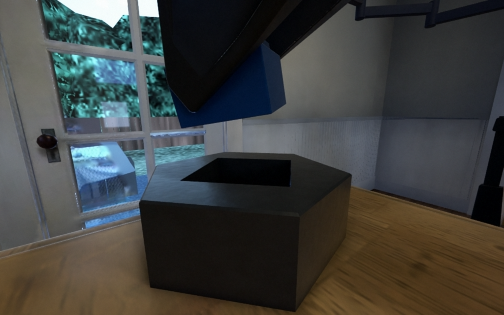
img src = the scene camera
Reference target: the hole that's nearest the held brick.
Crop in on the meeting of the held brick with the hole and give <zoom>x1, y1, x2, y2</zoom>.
<zoom>70, 60, 310, 300</zoom>
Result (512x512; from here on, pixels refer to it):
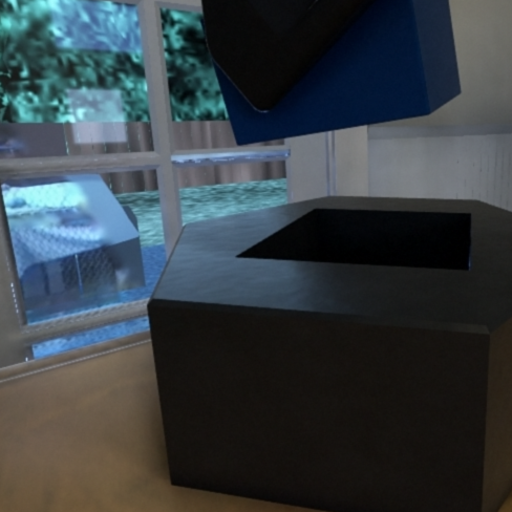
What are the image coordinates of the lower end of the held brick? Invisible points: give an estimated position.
x=362, y=116
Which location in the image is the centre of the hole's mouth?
x=373, y=231
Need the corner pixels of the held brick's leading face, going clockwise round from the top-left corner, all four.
x=236, y=146, x=321, y=117, x=461, y=93, x=429, y=115
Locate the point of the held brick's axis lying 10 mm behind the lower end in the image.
x=350, y=59
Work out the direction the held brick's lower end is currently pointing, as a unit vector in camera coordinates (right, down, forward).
[0.19, 0.94, 0.29]
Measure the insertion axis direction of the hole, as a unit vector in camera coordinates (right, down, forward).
[0.01, 0.98, 0.21]
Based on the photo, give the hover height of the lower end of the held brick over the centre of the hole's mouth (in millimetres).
21
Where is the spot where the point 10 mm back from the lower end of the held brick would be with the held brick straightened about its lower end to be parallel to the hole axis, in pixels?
x=361, y=59
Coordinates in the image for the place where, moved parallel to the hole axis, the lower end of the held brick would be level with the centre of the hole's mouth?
x=364, y=229
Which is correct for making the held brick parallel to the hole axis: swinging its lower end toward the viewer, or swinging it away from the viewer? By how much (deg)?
4 degrees toward
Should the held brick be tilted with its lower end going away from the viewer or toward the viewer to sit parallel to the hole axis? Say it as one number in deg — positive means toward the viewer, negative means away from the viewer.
4
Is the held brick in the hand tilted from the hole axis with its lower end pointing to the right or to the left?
Right
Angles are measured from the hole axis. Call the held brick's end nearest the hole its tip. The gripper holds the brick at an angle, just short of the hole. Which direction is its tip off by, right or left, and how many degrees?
Right, 11 degrees
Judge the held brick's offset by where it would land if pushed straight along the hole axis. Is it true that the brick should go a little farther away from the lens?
No
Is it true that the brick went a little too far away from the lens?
Yes
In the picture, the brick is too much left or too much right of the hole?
Too much left
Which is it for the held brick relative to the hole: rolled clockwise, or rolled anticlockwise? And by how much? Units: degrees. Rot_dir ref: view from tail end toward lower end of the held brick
7 degrees clockwise
